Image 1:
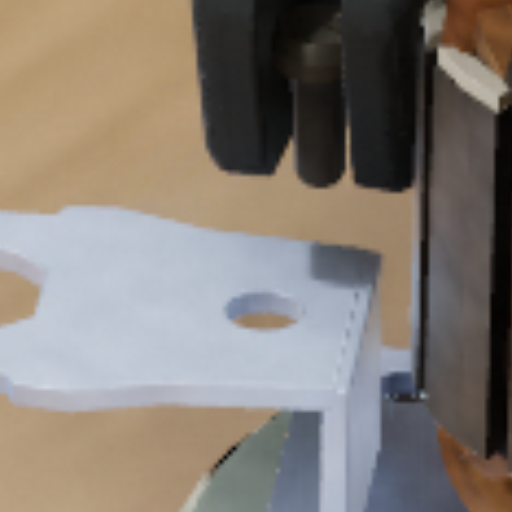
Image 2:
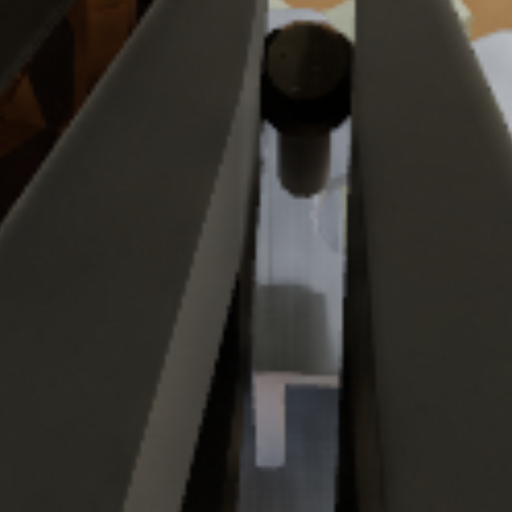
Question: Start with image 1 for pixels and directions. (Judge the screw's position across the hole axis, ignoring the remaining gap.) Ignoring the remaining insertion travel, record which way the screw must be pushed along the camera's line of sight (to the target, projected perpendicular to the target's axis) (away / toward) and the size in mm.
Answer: Toward, 1.1 mm

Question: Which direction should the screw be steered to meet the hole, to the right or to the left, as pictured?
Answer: It should be steered to the left.

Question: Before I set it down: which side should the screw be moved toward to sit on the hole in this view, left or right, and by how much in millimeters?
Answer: Left, 2.9 millimeters

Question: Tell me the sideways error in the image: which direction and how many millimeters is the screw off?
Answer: Right, 2.9 mm

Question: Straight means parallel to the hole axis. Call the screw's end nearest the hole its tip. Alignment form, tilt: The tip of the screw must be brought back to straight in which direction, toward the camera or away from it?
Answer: The tip must be brought back 5° toward the camera.
